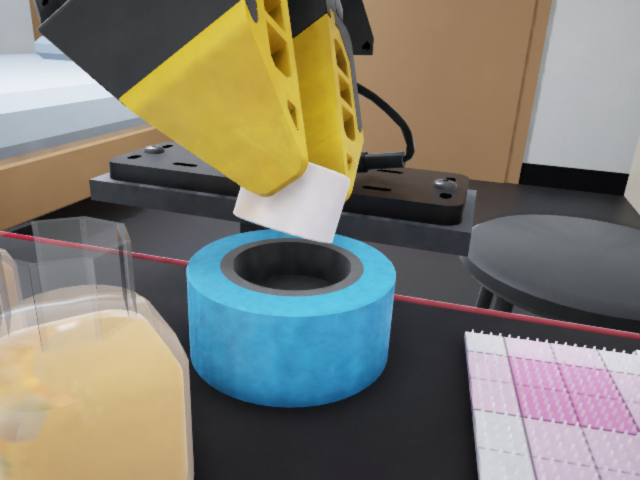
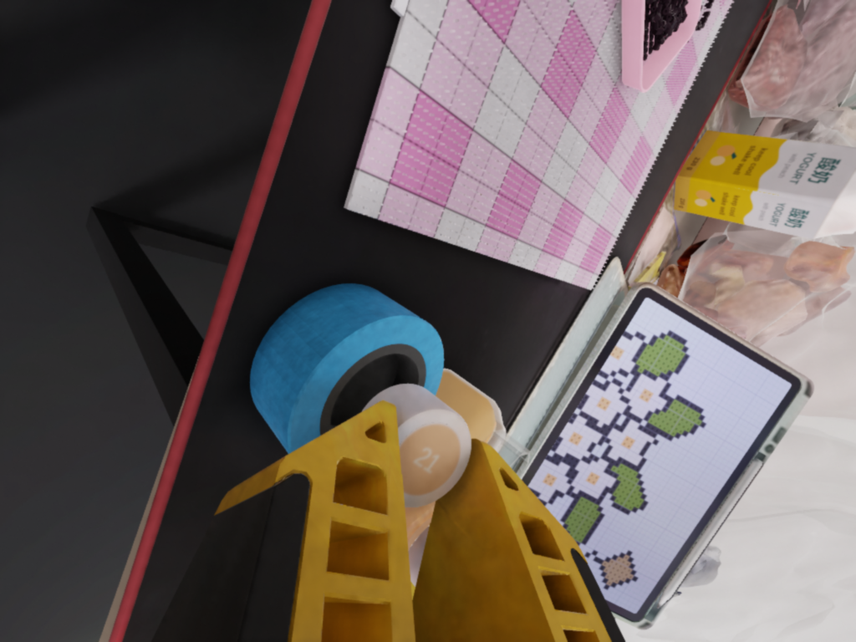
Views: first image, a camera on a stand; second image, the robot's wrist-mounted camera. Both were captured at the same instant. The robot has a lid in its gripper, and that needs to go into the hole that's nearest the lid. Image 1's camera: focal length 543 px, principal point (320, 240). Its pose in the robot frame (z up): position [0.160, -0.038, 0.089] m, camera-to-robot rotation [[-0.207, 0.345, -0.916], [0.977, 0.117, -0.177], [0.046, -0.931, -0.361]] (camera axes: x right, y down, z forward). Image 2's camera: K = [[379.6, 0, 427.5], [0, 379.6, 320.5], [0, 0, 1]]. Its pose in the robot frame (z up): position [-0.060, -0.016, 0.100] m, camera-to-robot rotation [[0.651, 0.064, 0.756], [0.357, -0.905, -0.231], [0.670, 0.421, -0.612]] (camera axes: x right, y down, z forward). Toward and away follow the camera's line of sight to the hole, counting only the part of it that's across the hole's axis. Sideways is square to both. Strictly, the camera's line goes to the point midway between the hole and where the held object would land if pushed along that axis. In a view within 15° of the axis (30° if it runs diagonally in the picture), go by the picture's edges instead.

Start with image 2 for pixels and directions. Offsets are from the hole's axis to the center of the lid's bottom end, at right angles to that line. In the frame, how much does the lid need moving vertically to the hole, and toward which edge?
2 mm, toward the top edge

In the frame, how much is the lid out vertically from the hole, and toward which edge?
2 mm, toward the bottom edge

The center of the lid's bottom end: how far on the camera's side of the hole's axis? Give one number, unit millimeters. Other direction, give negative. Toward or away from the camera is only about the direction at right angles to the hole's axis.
-3

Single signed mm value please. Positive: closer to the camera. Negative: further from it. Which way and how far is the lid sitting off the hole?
-3

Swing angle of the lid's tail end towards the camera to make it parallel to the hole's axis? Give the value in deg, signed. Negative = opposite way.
-22.2
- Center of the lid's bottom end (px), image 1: (282, 228)
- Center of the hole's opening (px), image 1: (292, 263)
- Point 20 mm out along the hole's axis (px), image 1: (294, 196)
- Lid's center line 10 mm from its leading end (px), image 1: (293, 194)
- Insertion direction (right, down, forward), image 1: [-0.05, 0.93, 0.36]
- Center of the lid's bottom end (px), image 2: (399, 427)
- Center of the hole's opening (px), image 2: (378, 400)
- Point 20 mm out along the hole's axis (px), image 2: (419, 439)
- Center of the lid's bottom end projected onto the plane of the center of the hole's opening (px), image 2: (378, 408)
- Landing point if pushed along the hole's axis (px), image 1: (281, 264)
